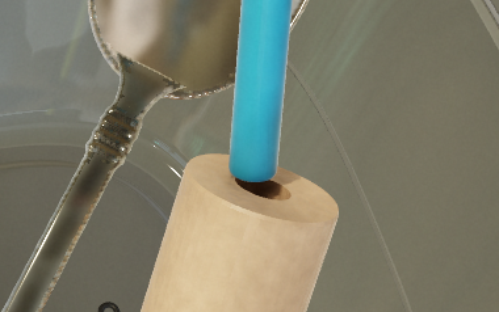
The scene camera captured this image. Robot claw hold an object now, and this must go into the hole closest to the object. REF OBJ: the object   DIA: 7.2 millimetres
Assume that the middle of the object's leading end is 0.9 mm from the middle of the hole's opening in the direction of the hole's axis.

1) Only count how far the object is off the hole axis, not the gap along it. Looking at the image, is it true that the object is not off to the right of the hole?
Yes
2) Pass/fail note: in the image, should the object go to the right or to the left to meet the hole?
To the right
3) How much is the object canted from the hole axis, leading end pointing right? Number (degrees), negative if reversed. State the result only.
12
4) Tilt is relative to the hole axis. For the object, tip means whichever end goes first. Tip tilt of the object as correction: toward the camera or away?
As correction, the tip should be tilted 7° toward the camera.
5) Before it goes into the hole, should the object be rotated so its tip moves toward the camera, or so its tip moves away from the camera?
It should be rotated so its tip moves toward the camera.
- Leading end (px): (252, 175)
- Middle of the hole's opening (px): (263, 187)
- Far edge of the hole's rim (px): (265, 178)
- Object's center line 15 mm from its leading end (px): (260, 81)
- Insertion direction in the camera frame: [-0.27, 0.91, 0.31]
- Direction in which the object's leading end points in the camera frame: [-0.05, 0.92, 0.39]
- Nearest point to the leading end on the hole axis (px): (264, 182)
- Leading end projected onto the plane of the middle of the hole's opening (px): (250, 180)
